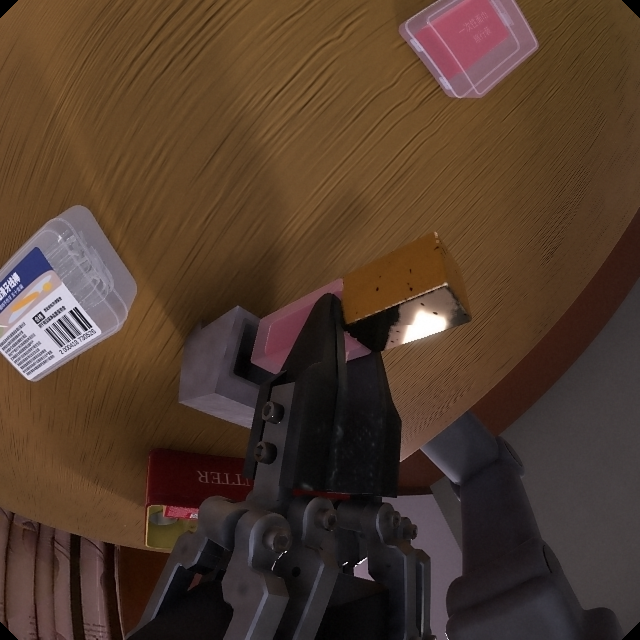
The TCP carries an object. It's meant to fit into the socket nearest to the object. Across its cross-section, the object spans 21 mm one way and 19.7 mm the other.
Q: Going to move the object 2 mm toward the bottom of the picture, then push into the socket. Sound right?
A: Yes. It's already straight, so go ahead.
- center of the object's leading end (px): (272, 349)
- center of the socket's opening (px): (261, 357)
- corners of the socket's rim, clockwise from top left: (246, 322), (285, 344), (276, 392), (232, 373)
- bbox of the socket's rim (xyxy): [232, 322, 285, 392]
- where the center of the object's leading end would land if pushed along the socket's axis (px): (259, 354)
